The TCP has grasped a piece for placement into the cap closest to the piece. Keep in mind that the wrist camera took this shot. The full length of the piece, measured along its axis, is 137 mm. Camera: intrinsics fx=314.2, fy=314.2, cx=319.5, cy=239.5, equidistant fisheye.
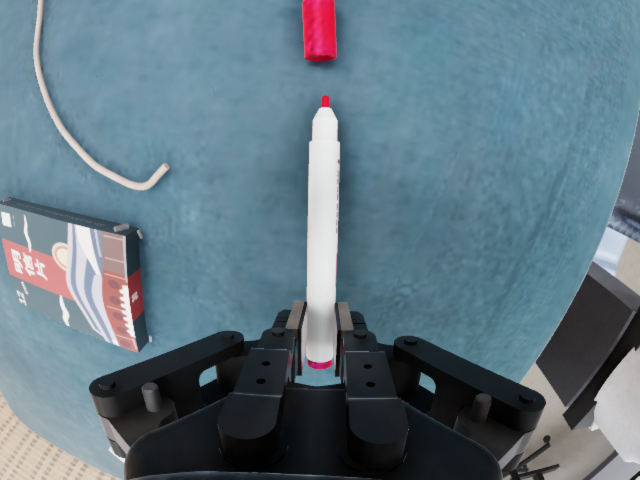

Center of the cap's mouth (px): (320, 58)
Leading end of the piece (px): (325, 95)
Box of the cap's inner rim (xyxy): [306, 55, 334, 60]
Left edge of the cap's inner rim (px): (306, 59)
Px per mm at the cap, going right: 2.1
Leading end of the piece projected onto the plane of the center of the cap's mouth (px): (324, 58)
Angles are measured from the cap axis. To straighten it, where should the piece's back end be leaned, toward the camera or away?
It should be leaned away from the camera.
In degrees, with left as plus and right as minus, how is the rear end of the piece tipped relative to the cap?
+3°
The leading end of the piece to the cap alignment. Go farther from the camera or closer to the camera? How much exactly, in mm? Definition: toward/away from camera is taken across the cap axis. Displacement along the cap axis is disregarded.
Can't tell exactly from this view: probably between 10.0 mm closer and 2.0 mm farther. I'd look again from closer, or from another side.
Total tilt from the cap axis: 16 degrees
